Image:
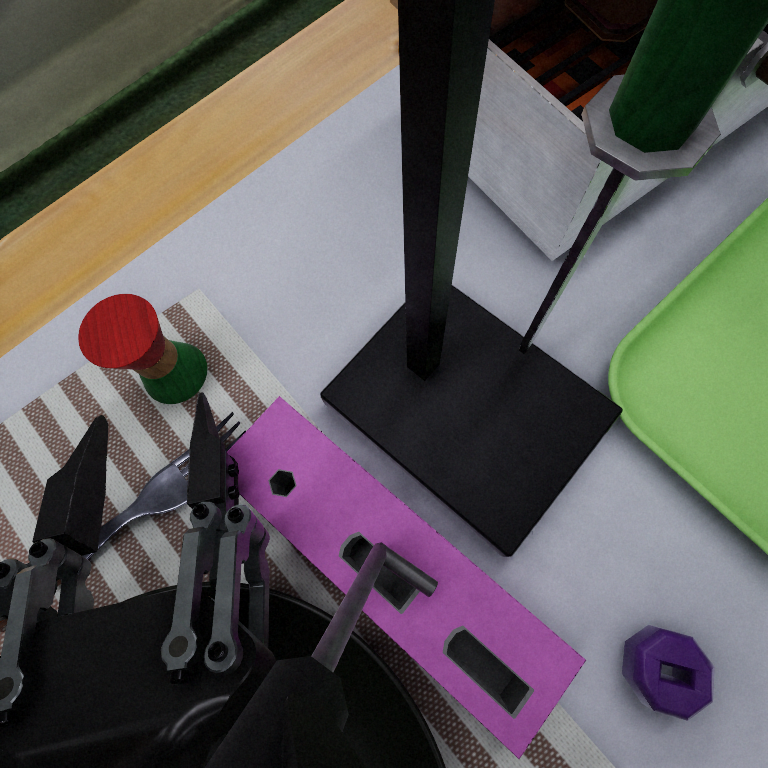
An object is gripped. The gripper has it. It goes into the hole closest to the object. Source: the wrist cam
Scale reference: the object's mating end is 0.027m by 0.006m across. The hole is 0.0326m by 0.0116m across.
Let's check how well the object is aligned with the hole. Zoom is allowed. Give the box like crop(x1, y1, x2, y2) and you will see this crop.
crop(280, 420, 590, 730)
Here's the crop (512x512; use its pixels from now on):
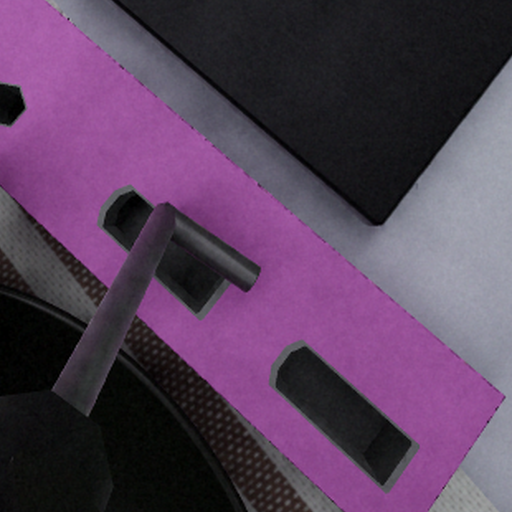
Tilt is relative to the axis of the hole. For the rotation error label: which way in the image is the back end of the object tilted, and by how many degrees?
Left, 7°
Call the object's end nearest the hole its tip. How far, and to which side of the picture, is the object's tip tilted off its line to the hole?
7° to the right
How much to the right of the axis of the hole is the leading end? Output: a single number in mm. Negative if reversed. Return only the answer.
+10.9
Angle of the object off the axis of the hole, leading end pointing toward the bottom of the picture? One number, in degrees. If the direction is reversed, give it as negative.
-19
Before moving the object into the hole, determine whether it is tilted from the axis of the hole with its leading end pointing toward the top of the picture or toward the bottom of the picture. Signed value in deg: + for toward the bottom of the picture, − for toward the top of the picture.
-19
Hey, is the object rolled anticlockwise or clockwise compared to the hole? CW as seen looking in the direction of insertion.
anticlockwise
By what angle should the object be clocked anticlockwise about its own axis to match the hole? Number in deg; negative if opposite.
-6
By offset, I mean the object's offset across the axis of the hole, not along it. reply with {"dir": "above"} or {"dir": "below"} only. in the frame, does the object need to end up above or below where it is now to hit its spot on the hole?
{"dir": "below"}
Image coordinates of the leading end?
[205, 240]
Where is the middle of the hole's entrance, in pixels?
[161, 248]
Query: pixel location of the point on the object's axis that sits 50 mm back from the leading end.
[166, 349]
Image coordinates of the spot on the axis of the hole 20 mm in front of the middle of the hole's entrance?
[156, 251]
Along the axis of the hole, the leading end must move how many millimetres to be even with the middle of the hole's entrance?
Unclear from nearly end-on: about 9 to 32 mm. A look from the side would settle it.
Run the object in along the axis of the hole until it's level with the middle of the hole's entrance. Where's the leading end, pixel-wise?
[205, 238]
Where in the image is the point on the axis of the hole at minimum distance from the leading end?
[157, 251]
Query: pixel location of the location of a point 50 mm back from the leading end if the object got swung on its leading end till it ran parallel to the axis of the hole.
[201, 248]
